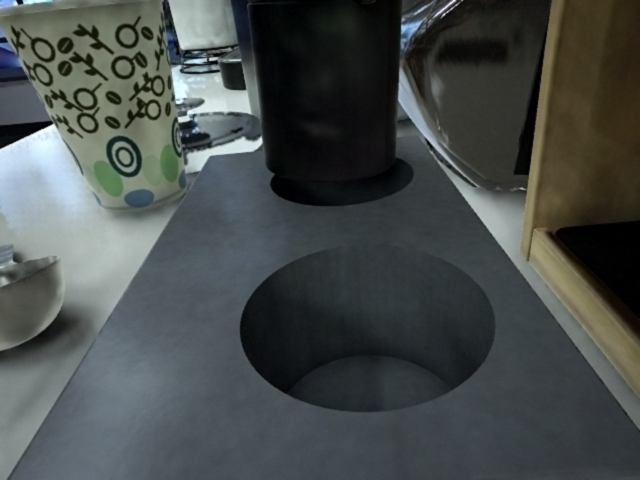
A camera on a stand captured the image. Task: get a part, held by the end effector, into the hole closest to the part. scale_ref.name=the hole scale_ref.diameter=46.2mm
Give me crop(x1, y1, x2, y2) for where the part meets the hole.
crop(180, 0, 480, 300)
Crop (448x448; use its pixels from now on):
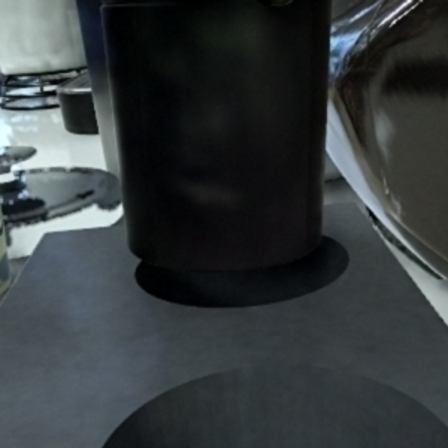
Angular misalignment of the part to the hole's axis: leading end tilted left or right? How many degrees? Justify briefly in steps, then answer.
Leading end at (223, 237)
30 mm back along its center line: (219, 92)
If it were straight, that would be at (211, 93)
The difference has a component of 7.8 px right
At about 5.04 px/mm, that's 7.8 / 5.04 = 1.5 mm
Its rear end leans asin(1.5 / 30) = 3° that way, so its leading end points left
Final answer: 3° left
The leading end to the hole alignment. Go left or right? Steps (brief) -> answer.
Leading end at (223, 237), hole at (240, 261)
Gap along the axis ≈ 3.9 mm
Pushed straight in, it lands at (225, 254)
Its miss has a component of 14.6 px left
Scale that way ≈ 4.53 px/mm
Offset = 14.6 / 4.53 = 3.2 mm
Final answer: right
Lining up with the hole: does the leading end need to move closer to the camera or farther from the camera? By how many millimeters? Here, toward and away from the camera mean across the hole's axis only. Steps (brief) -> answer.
Leading end at (223, 237), hole at (240, 261)
Gap along the axis ≈ 3.9 mm
Pushed straight in, it lands at (225, 254)
Its miss has a component of 8.5 px farther from the camera
Scale that way ≈ 1.64 px/mm
Offset = 8.5 / 1.64 = 5.2 mm
Final answer: 5.2 mm closer
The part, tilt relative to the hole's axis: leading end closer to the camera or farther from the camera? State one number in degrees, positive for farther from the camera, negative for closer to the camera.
-1
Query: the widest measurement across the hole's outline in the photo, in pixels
215
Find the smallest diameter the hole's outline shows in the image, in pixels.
80
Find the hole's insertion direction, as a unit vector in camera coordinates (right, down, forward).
[0.10, 0.86, 0.50]
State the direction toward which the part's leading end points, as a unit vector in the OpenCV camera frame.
[0.04, 0.87, 0.49]
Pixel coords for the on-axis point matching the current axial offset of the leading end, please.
(239, 244)
